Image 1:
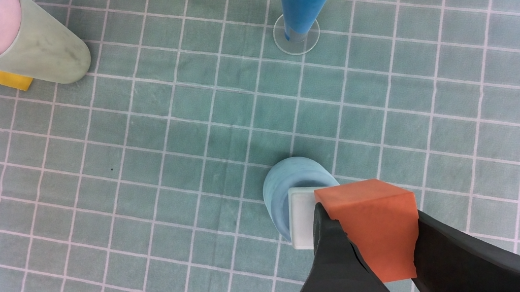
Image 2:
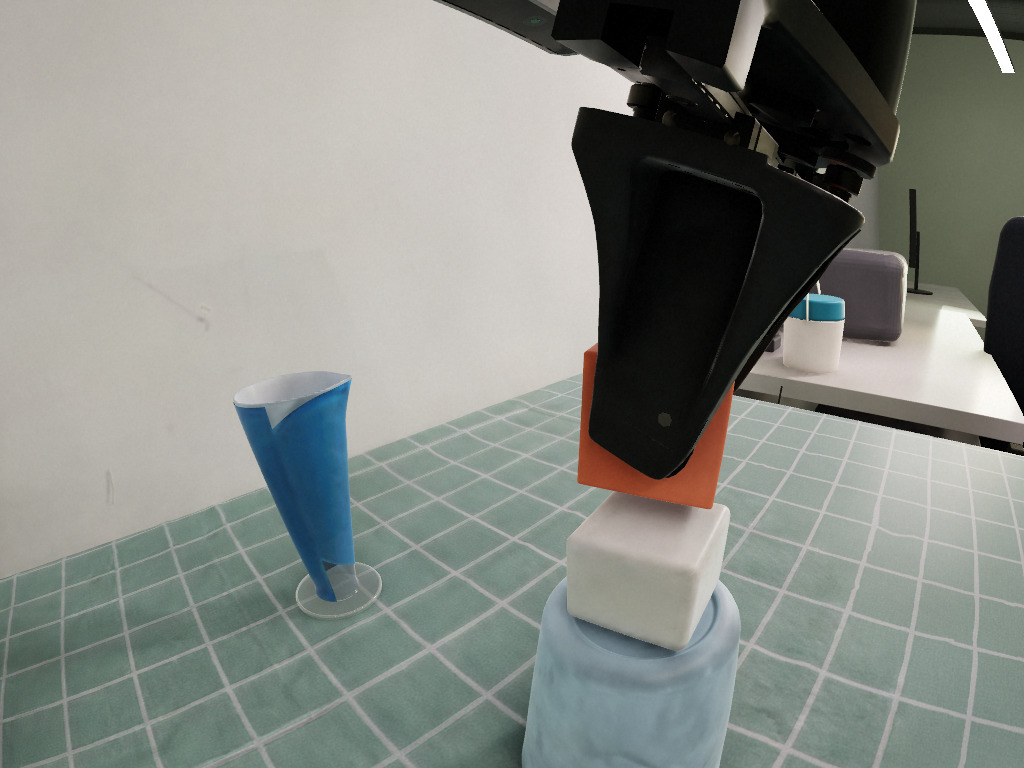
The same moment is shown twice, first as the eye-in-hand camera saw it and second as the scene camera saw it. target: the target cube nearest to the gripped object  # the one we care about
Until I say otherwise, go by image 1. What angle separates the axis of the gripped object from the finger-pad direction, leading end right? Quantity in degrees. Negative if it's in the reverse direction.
0

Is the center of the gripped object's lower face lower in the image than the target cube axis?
No

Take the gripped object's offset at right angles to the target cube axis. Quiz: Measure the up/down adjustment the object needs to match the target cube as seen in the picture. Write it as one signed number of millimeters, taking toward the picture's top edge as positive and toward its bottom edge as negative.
-6 mm

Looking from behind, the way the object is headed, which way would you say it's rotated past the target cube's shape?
Counterclockwise.

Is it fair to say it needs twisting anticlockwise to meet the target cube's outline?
No

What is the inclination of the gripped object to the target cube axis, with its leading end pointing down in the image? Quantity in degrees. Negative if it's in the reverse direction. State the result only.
-4

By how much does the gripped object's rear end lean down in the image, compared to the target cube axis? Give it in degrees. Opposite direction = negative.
4
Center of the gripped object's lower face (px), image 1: (349, 214)
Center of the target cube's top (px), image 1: (319, 221)
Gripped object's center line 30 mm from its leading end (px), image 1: (374, 236)
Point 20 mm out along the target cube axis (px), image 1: (328, 232)
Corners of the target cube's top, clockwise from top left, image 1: (291, 193), (346, 192), (349, 249), (293, 250)
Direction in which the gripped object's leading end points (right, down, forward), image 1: [0.05, -0.02, 1.00]
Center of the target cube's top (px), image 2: (653, 520)
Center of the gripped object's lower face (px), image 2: (655, 467)
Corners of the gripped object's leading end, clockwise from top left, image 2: (612, 433), (721, 451), (711, 511), (575, 484)
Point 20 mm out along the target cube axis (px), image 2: (658, 448)
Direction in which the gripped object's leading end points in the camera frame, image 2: [0.00, 0.95, 0.32]
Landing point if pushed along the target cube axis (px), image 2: (654, 488)
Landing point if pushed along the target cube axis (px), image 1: (346, 211)
